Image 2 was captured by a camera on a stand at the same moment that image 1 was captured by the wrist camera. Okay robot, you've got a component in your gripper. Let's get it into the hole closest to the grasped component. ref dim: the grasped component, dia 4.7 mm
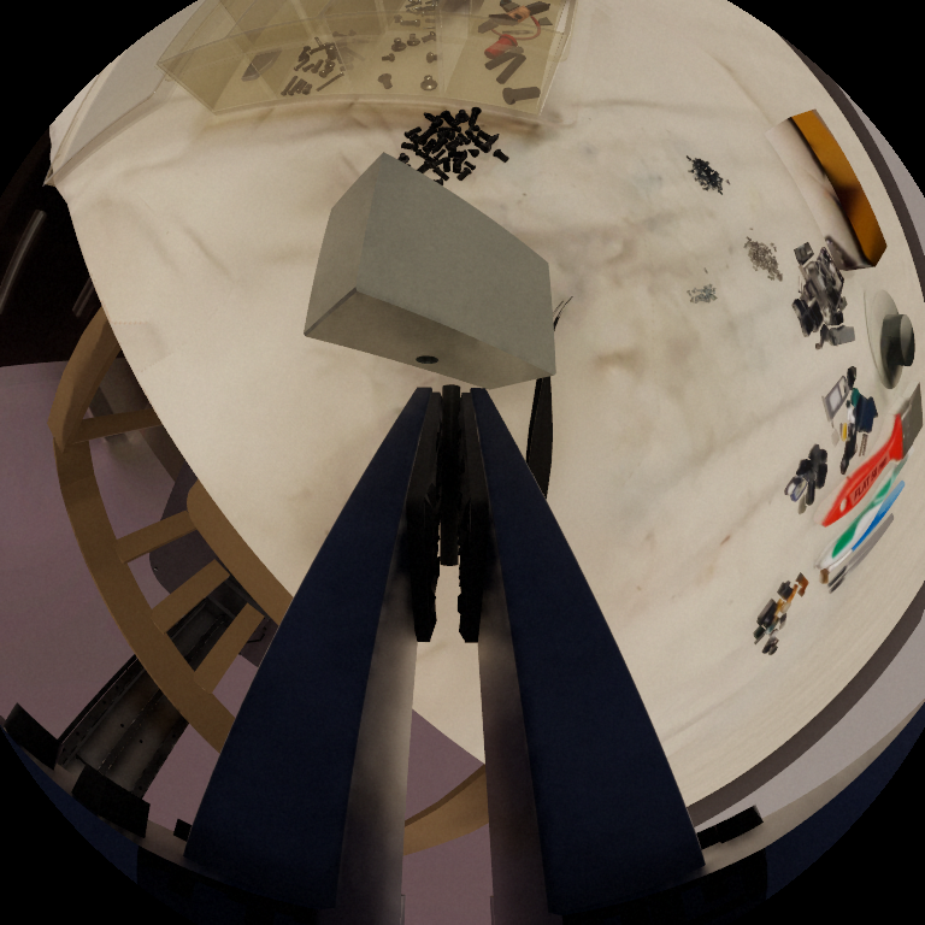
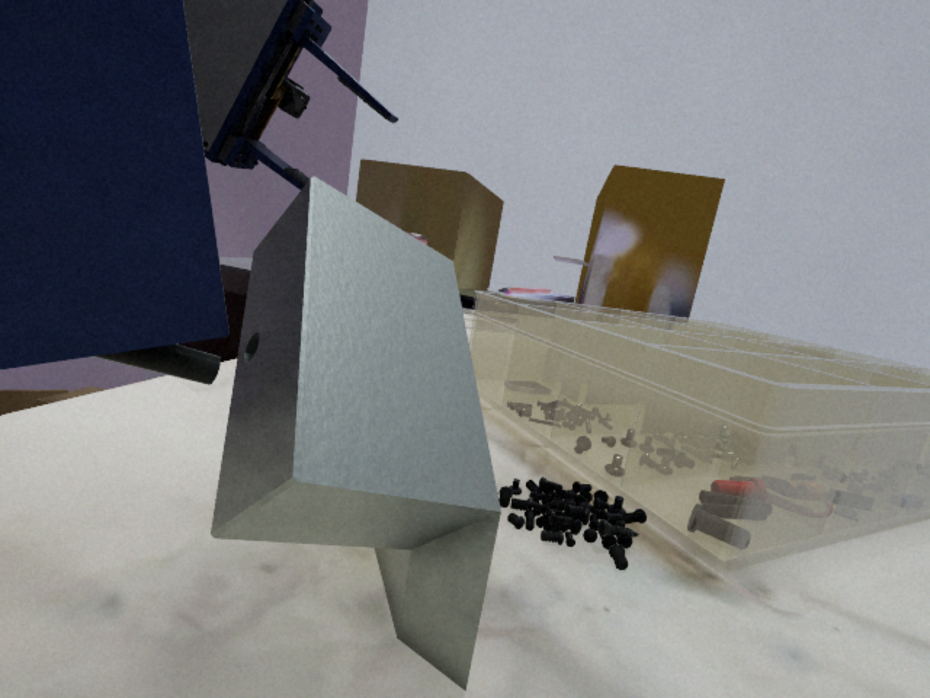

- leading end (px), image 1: (451, 387)
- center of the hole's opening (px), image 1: (427, 359)
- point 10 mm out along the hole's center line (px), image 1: (425, 398)
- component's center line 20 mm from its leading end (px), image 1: (450, 464)
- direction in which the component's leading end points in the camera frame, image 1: [0.01, -1.00, 0.08]
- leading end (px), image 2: (214, 370)
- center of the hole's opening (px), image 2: (251, 347)
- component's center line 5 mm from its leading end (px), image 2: (180, 361)
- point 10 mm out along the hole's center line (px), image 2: (191, 327)
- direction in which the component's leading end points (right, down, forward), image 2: [0.70, 0.31, 0.65]
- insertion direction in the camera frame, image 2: [0.70, 0.32, 0.64]
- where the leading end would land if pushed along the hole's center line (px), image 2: (249, 380)
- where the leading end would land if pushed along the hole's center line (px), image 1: (452, 366)

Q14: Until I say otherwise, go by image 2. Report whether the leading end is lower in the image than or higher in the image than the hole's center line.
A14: lower

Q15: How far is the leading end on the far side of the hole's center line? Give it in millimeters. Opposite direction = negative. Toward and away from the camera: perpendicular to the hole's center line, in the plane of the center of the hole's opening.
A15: -5

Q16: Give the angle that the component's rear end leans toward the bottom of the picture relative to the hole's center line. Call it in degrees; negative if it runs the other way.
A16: 1

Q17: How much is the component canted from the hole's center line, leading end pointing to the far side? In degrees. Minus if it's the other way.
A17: 1

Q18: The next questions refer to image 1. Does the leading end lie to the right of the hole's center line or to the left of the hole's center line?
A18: right
